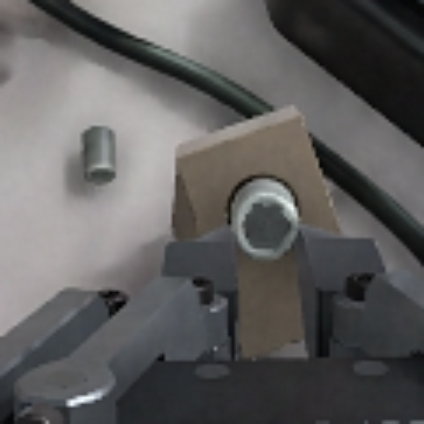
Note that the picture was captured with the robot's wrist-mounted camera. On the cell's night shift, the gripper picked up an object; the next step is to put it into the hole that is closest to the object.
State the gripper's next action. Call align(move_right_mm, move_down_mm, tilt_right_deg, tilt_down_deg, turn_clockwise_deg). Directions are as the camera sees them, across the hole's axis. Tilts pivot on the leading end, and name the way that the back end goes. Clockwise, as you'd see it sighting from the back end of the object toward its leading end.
align(0.3, 1.5, 1, -2, 0)
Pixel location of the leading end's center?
(263, 210)
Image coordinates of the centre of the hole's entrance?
(262, 210)
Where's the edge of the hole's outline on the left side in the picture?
(225, 210)
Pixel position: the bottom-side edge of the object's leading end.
(263, 241)
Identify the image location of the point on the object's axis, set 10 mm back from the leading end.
(264, 219)
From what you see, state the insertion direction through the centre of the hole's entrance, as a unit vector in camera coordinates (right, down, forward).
[-0.01, -0.03, 1.00]
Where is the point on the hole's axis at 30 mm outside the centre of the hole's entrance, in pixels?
(269, 236)
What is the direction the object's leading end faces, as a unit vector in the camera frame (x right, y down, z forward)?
[0.01, -0.06, 1.00]
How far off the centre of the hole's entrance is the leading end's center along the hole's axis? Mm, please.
Can't tell exactly when looking along the axis: roughly 0 to 22 mm. A side view would settle it.
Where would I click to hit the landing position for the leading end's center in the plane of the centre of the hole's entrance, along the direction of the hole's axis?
(261, 203)
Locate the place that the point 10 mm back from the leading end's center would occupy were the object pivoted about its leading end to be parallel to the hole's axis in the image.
(265, 218)
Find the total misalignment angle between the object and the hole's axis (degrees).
2
